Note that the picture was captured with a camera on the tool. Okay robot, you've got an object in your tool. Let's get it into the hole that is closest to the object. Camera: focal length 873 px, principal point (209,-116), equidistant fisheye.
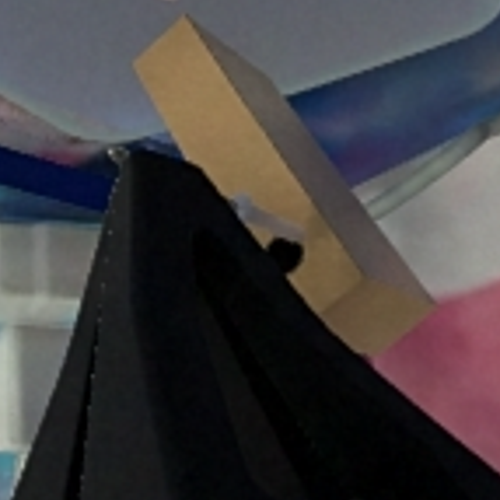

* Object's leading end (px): (302,236)
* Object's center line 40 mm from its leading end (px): (140,165)
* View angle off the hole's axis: 32 degrees
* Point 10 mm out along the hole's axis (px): (256,243)
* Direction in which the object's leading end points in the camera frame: [0.69, 0.52, 0.50]
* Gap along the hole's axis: 2 mm
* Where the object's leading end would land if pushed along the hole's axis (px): (307,239)
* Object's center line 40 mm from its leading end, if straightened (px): (176,175)
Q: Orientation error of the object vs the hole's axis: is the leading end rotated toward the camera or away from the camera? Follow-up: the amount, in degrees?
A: Toward, 12 degrees
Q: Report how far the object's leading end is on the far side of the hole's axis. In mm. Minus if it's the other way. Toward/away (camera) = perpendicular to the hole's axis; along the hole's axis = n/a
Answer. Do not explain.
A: -3
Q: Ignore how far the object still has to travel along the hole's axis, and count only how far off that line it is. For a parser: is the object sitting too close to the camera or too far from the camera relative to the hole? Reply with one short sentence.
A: It is too close to the camera.
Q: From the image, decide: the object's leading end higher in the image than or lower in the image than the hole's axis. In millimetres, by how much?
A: Higher, 5 mm
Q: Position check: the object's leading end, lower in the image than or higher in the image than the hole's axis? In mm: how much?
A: Higher, 5 mm
